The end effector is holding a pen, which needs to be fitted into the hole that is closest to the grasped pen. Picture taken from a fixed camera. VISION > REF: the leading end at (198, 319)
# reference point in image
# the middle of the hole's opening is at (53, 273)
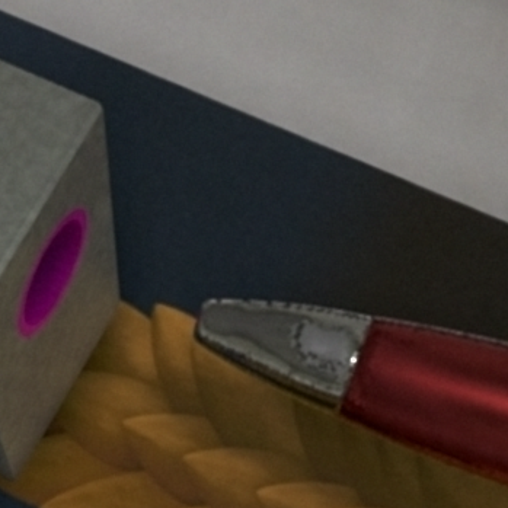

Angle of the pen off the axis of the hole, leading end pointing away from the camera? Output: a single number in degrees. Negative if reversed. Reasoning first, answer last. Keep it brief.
If it were straight, the pen would be seen about 79° from end-on
It's seen about 85° from end-on
Its tail end leans 85 - 79 = 6° farther from the camera, so its leading end points closer to the camera
=> -6

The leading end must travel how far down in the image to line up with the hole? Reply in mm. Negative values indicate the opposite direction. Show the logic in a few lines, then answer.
Leading end at (198, 319), hole at (53, 273)
Gap along the axis ≈ 15.4 mm
Pushed straight in, it lands at (58, 254)
Its miss has a component of 19.7 px up in the image
Scale that way ≈ 10.28 px/mm
Offset = 19.7 / 10.28 = 1.9 mm
=> 1.9

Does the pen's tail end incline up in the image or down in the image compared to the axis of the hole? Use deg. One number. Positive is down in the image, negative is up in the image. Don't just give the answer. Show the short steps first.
Leading end at (198, 319)
20 mm back along its center line: (403, 382)
If it were straight, that would be at (391, 409)
The difference has a component of 29.7 px up in the image
At about 11.04 px/mm, that's 29.7 / 11.04 = 2.7 mm
Its tail end leans asin(2.7 / 20) = 8° that way, so its leading end points down in the image
=> -8

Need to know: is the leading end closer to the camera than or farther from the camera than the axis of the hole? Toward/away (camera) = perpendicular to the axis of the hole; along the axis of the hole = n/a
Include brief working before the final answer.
Leading end at (198, 319), hole at (53, 273)
Gap along the axis ≈ 15.4 mm
Pushed straight in, it lands at (58, 254)
Its miss has a component of 2.8 px closer to the camera
Scale that way ≈ 2.86 px/mm
Offset = 2.8 / 2.86 = 1.0 mm
=> Closer
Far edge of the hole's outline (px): (67, 279)
